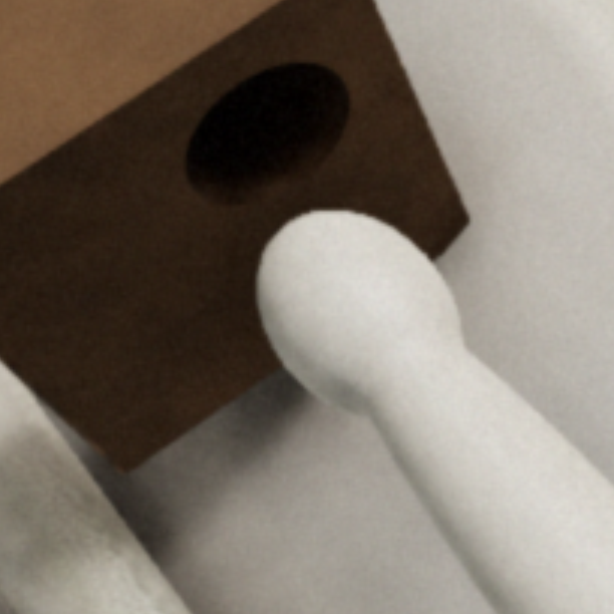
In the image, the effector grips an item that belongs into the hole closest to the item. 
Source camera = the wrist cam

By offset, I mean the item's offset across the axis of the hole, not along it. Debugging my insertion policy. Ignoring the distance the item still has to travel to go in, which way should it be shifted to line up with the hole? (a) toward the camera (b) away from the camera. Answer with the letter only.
a
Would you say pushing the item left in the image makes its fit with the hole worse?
Yes
